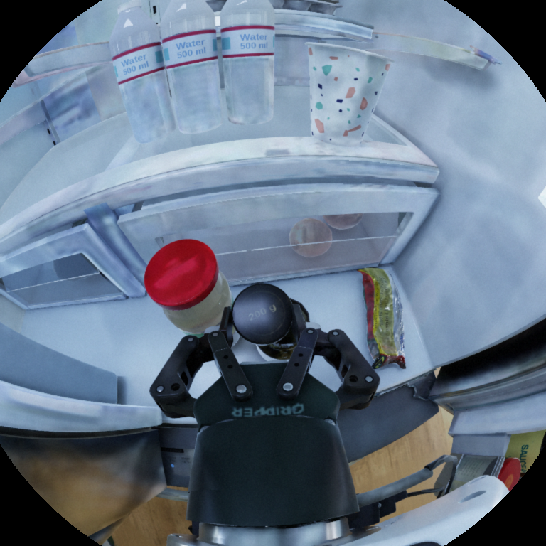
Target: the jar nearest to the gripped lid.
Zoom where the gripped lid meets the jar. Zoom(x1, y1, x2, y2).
zoom(180, 240, 340, 400)
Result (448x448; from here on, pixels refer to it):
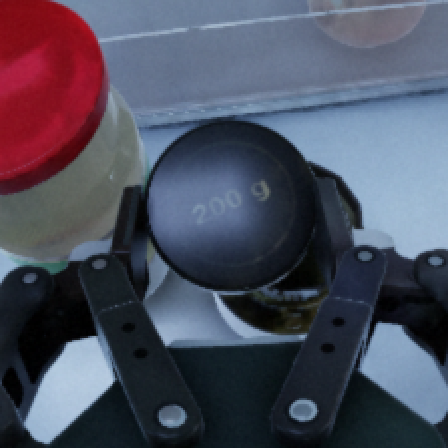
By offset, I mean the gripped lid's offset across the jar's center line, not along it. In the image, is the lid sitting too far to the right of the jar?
No
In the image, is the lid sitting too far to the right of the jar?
No
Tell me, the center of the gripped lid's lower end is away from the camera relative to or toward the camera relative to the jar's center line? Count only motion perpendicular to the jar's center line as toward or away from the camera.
toward
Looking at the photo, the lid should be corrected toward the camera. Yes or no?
No
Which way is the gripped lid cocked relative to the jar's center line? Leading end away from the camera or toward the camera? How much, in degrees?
away, 10°
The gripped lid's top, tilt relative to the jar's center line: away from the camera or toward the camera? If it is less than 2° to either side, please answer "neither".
toward
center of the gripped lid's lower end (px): (232, 209)
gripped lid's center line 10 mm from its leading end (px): (231, 203)
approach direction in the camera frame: [-0.01, 0.53, 0.85]
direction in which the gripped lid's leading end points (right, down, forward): [-0.02, 0.37, 0.93]
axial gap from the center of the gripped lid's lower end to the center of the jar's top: 15.1 mm
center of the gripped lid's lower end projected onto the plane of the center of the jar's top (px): (233, 224)
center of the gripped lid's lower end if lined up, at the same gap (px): (297, 208)
